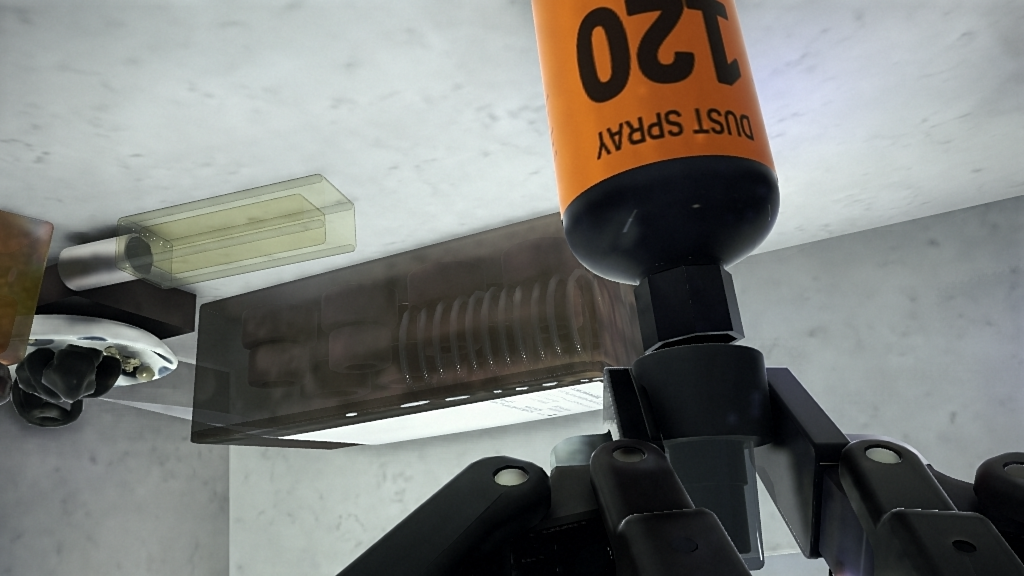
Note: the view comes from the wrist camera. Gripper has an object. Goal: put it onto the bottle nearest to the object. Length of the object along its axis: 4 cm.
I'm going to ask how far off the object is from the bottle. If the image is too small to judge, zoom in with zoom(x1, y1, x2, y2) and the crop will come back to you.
zoom(520, 250, 810, 540)
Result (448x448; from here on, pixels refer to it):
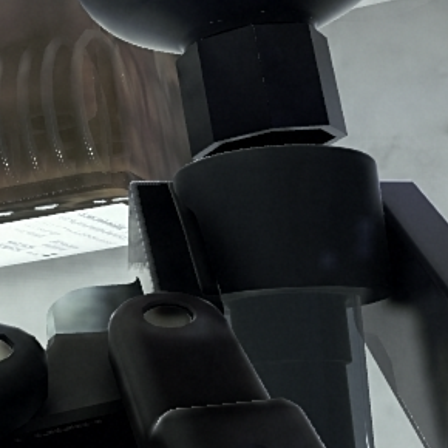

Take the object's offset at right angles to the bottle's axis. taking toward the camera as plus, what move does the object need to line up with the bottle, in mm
-4.6 mm

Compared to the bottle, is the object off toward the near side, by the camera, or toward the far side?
Toward the near side, 4.6 mm.

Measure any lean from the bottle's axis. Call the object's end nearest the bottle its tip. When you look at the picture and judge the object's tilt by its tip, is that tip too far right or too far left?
The tip is too far right.

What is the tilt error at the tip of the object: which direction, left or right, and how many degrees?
Right, 4.6°

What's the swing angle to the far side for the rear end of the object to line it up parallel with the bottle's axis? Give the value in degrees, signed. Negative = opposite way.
2.4

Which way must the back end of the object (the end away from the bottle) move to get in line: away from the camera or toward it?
Away from the camera
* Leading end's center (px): (272,169)
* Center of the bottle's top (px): (268,146)
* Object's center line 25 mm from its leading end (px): (293,365)
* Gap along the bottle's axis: 0.0041 m
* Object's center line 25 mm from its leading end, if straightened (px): (310,364)
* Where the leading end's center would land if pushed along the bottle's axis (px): (267,139)
